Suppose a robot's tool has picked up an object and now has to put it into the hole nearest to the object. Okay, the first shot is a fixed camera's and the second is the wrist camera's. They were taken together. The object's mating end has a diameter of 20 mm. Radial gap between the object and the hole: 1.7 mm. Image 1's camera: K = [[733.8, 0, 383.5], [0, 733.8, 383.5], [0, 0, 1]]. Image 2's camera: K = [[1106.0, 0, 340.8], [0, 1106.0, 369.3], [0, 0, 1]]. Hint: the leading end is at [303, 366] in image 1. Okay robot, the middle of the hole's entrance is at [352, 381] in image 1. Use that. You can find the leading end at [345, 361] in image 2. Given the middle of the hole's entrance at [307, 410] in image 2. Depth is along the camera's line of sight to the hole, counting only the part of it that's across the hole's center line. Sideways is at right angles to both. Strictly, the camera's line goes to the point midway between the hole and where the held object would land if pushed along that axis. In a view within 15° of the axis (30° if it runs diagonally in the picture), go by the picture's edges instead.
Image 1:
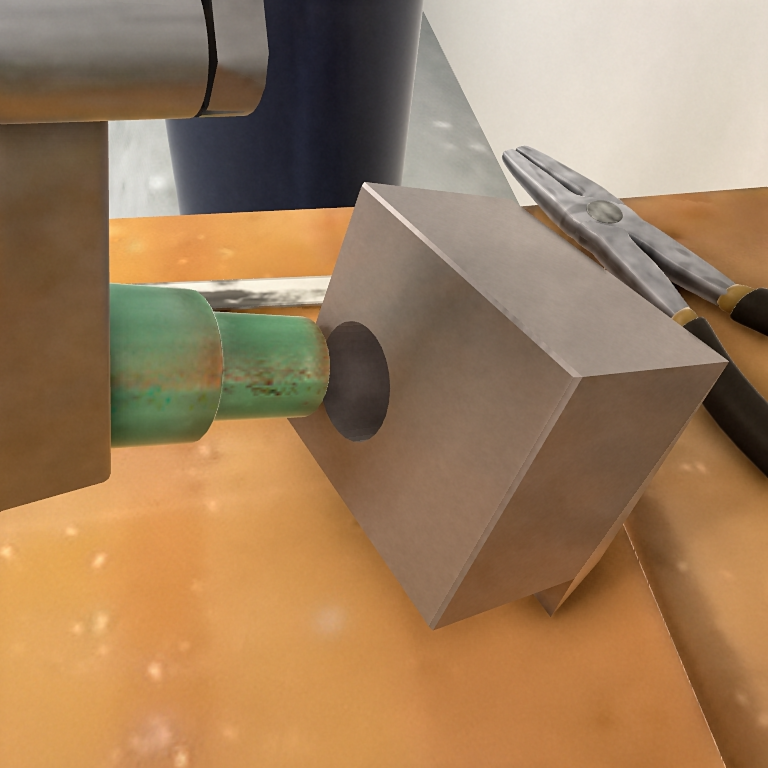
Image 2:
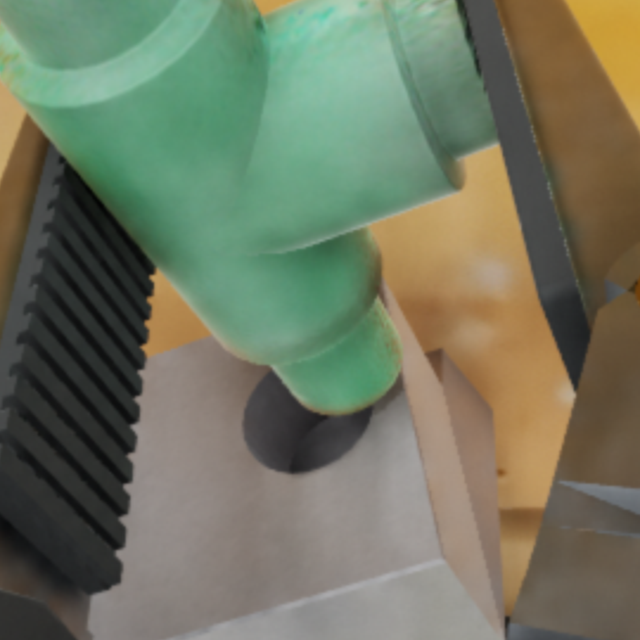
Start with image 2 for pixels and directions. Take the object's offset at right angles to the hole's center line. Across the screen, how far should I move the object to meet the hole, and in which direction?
9.7 mm to the left
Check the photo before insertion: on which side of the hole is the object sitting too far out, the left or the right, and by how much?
The right, 9.7 mm
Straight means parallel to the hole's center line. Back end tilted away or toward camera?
toward
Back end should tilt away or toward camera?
away
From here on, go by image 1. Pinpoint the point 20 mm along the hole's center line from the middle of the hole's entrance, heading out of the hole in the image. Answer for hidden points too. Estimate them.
[260, 389]
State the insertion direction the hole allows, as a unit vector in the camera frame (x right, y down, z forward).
[0.79, -0.07, 0.61]
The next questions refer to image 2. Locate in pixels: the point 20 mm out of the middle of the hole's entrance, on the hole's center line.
[259, 346]
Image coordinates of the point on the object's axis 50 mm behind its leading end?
[217, 176]
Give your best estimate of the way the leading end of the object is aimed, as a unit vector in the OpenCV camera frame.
[0.32, 0.46, 0.83]
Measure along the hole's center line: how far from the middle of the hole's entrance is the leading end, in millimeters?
5.4 mm
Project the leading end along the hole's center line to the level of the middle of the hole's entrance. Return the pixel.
[356, 378]
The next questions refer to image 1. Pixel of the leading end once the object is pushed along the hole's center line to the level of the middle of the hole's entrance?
[325, 365]
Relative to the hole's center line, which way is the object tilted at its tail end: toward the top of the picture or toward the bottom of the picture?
up
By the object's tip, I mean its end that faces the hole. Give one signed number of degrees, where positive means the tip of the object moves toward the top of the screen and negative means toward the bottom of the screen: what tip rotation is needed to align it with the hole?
3
